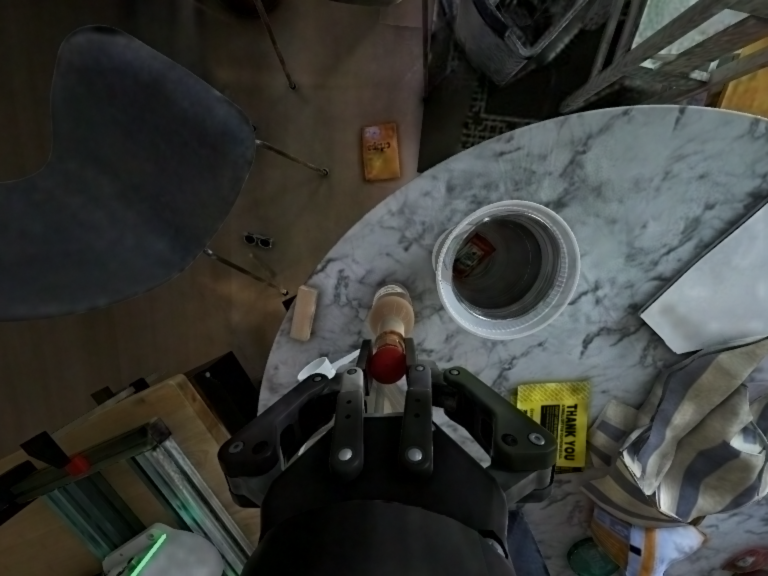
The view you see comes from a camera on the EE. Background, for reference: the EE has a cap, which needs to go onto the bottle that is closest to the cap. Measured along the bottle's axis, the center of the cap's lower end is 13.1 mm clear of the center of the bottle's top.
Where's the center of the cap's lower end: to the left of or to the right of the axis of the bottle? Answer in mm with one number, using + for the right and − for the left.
+0.6

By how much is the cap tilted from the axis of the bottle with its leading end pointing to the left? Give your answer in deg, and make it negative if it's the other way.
-4

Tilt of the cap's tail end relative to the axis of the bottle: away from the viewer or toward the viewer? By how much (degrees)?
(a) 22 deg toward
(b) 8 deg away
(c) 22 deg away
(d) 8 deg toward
a

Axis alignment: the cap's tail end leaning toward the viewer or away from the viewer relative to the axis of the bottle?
toward

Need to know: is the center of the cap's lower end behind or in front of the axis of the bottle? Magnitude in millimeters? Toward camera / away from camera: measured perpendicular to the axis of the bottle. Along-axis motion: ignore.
in front, 1.0 mm

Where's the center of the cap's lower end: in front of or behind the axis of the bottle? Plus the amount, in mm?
in front, 1.0 mm
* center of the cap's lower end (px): (388, 363)
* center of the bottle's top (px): (388, 356)
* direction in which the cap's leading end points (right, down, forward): [0.10, 0.16, 0.98]
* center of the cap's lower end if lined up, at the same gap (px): (387, 364)
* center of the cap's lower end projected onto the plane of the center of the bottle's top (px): (389, 354)
